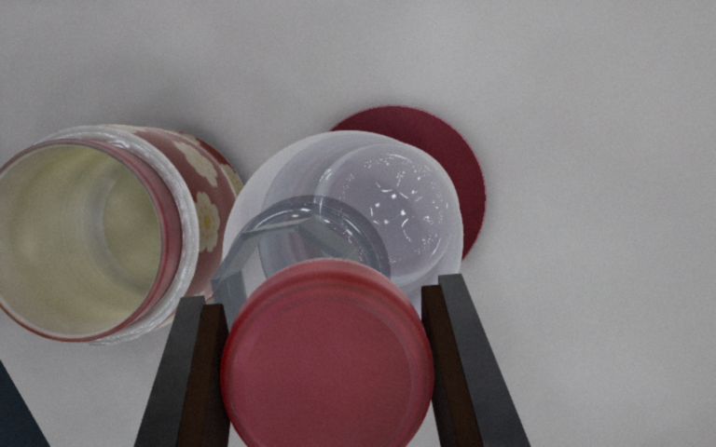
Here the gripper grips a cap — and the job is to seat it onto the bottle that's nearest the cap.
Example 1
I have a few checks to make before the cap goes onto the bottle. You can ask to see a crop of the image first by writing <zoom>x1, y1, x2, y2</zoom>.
<zoom>90, 47, 490, 447</zoom>
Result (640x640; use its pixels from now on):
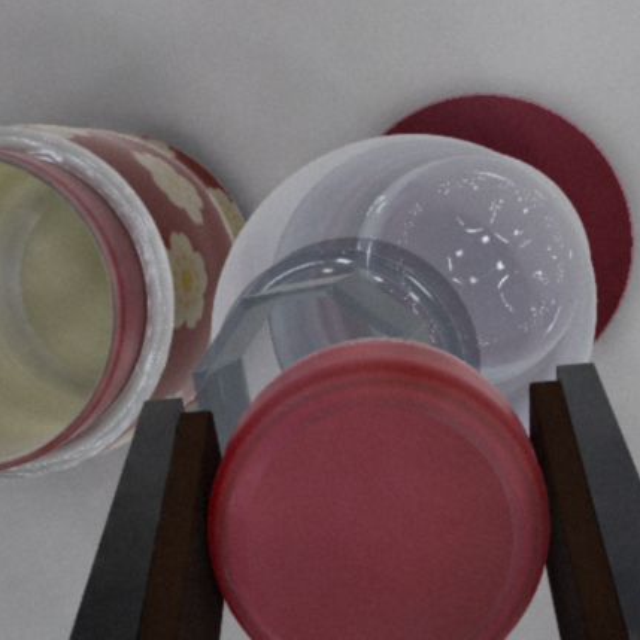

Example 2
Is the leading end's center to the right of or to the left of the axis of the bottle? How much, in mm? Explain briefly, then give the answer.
Leading end at [380, 485], bottle at [307, 402]
Gap along the axis ≈ 6.1 mm
Pushed straight on, it lands at [389, 471]
Its miss has a component of 82.1 px right
Scale that way ≈ 8.87 px/mm
Offset = 82.1 / 8.87 = 9.3 mm
So: right, 9.3 mm

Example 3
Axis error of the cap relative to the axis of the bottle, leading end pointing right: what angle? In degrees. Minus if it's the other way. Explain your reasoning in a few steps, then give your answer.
Leading end at [380, 485]
10 mm back along its center line: [379, 513]
If it were straight, that would be at [361, 513]
The difference has a component of 17.5 px right
At about 10.19 px/mm, that's 17.5 / 10.19 = 1.7 mm
Its rear end leans asin(1.7 / 10) = 10° that way, so its leading end points left
So: -10

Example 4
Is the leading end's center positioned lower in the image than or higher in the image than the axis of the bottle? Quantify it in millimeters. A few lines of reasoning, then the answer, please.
Leading end at [380, 485], bottle at [307, 402]
Gap along the axis ≈ 6.1 mm
Pushed straight on, it lands at [389, 471]
Its miss has a component of 66.7 px toward the bottom of the picture
Scale that way ≈ 8.86 px/mm
Offset = 66.7 / 8.86 = 7.5 mm
So: lower, 7.5 mm

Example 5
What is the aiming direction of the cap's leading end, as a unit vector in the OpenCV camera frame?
[-0.04, -0.09, 1.00]
